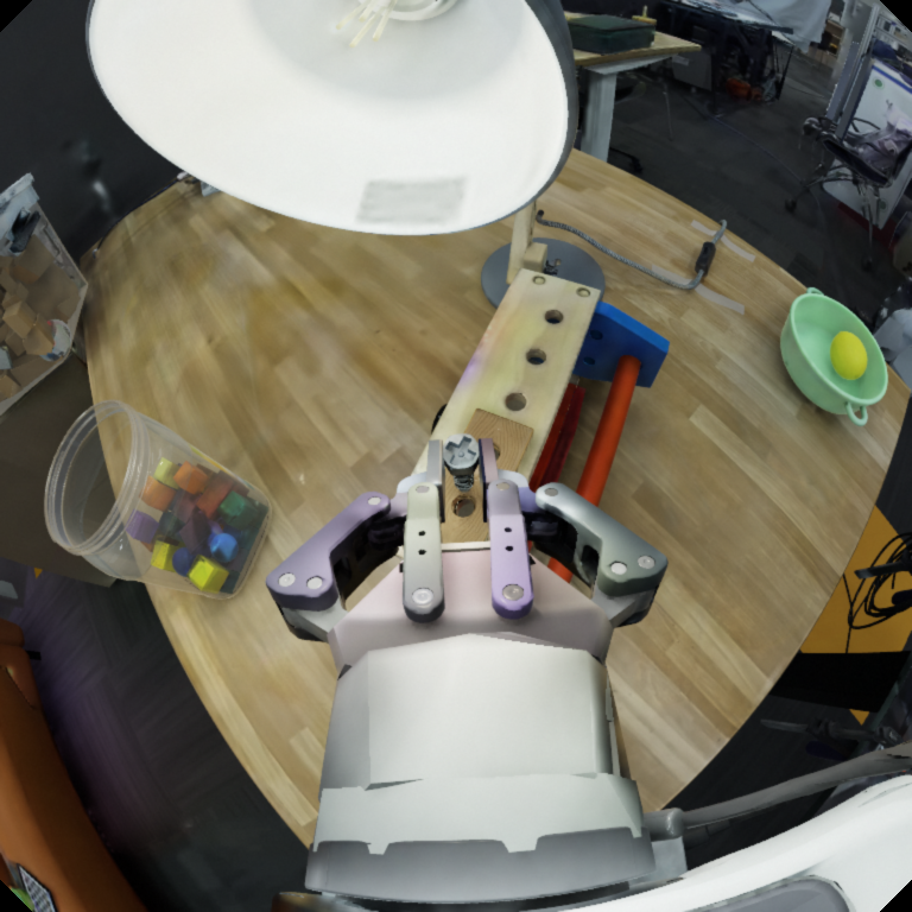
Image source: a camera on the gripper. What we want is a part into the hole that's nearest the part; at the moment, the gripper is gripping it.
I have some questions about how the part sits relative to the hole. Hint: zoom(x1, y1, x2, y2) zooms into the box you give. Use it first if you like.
zoom(400, 460, 520, 580)
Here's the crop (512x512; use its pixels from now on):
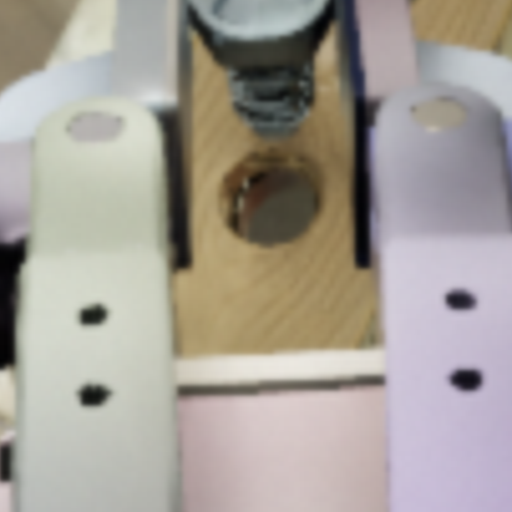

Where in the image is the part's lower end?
(275, 113)

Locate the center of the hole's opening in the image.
(269, 198)

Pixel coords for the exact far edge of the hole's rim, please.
(253, 153)

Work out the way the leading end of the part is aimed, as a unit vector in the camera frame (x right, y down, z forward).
[0.06, 0.40, 0.92]

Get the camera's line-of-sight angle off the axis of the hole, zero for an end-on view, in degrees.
16.9 degrees

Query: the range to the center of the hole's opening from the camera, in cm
25.1 cm

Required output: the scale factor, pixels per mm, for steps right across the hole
7.3

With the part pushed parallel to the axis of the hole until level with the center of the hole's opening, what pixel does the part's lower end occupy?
(277, 120)

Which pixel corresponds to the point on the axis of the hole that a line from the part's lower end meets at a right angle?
(266, 192)

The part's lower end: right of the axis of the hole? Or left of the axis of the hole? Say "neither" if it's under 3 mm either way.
right

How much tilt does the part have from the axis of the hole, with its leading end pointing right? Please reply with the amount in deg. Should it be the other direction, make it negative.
-3.8

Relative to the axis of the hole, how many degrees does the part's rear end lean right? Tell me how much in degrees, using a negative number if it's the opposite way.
+3.8

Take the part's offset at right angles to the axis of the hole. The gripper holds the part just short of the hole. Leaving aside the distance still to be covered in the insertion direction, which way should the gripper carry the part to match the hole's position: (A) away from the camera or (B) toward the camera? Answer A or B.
B

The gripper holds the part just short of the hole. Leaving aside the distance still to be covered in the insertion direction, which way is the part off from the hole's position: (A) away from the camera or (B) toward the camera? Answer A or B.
A
